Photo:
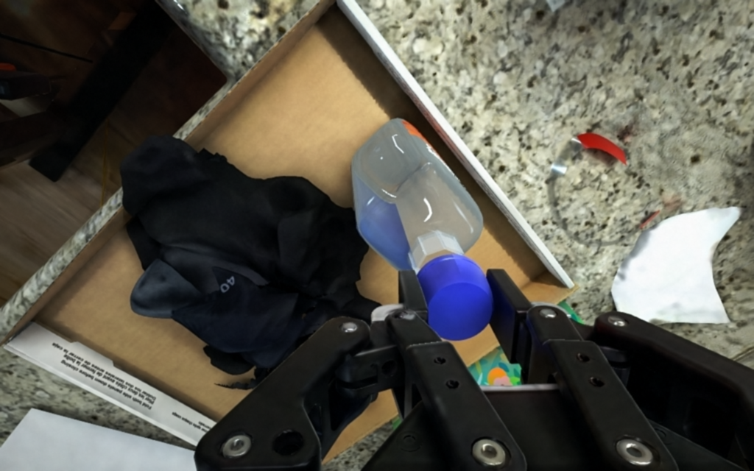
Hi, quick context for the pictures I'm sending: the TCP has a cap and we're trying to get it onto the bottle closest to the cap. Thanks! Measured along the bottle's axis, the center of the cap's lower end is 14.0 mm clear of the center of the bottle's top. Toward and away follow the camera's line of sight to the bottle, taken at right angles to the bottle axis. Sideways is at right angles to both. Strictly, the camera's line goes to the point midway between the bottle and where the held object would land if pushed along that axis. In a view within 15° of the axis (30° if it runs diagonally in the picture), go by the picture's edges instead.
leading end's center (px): (448, 287)
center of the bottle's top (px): (441, 270)
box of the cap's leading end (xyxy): [412, 253, 485, 319]
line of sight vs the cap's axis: 28°
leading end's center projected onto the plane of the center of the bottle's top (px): (441, 270)
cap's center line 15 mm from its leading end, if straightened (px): (458, 308)

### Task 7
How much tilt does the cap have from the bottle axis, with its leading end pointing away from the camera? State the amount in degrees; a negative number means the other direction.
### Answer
9

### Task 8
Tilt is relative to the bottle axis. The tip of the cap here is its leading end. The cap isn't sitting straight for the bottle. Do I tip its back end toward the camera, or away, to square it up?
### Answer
Away
